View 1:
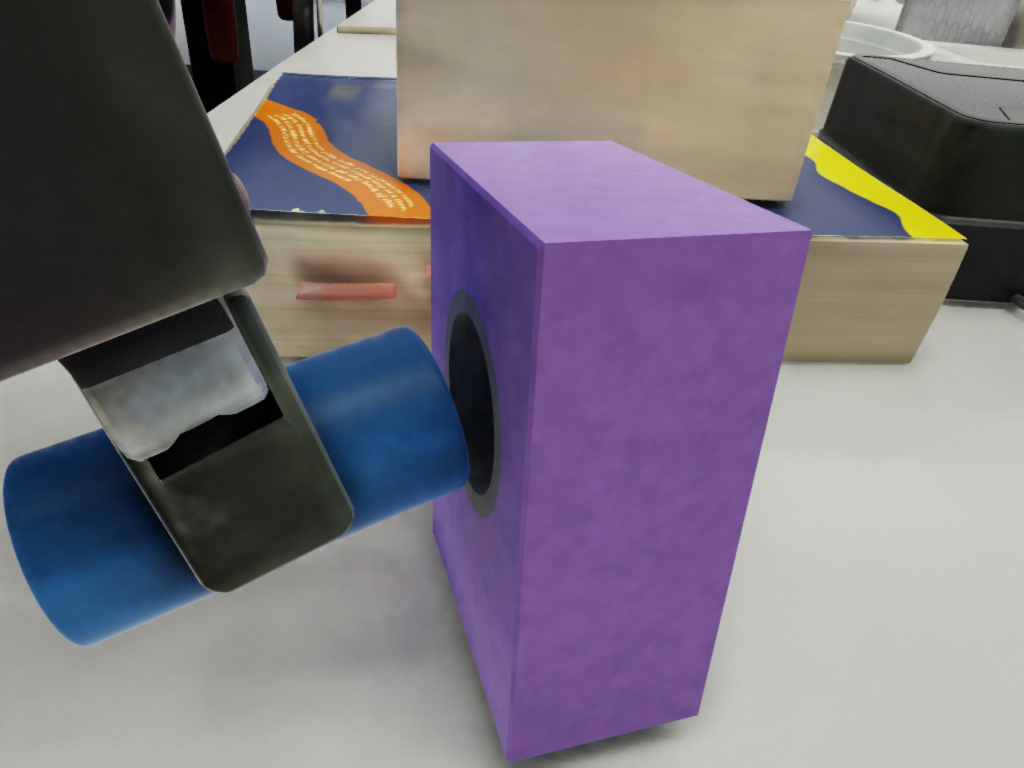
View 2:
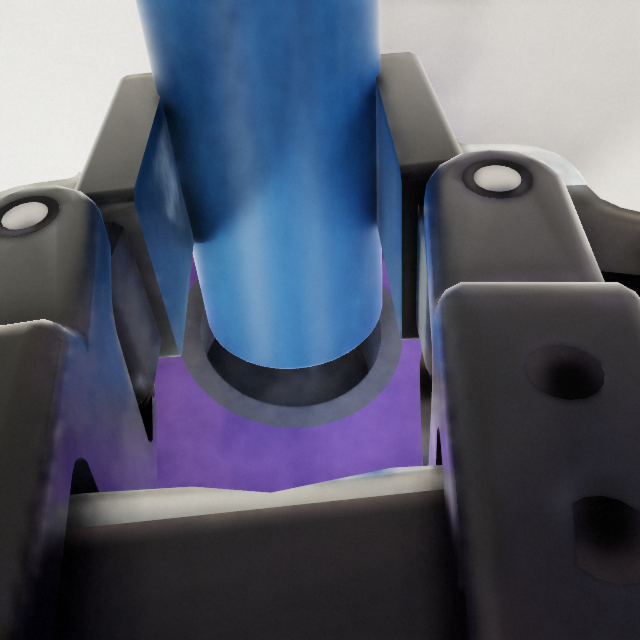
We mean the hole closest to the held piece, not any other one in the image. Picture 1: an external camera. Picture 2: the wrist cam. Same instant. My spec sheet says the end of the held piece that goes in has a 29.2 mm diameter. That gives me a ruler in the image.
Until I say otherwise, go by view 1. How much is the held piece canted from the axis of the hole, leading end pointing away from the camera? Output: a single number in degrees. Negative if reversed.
3
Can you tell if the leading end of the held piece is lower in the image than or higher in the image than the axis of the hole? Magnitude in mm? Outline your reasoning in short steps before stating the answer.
Leading end at x=435, y=405, hole at x=469, y=403
Gap along the axis ≈ 5.9 mm
Pushed straight in, it lands at x=469, y=401
Its miss has a component of 1.8 px up in the image
Scale that way ≈ 5.83 px/mm
Offset = 1.8 / 5.83 = 0.3 mm
Final answer: 0.3 mm higher
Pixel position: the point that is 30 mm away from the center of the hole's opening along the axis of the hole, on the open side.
x=287, y=423
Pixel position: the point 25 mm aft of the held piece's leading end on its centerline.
x=290, y=460
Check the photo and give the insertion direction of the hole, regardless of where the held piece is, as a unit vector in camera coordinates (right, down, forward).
[0.96, -0.10, 0.28]
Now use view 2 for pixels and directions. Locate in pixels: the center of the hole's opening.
x=291, y=326
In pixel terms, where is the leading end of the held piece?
x=295, y=308
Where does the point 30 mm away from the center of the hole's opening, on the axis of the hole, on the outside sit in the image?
x=305, y=206
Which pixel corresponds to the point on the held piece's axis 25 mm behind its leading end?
x=280, y=180
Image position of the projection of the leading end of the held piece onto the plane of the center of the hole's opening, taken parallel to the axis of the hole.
x=293, y=327
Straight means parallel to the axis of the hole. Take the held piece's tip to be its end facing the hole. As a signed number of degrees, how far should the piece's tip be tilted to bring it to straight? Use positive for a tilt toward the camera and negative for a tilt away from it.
-11°
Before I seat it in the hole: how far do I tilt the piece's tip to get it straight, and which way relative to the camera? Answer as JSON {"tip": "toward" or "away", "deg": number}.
{"tip": "away", "deg": 11}
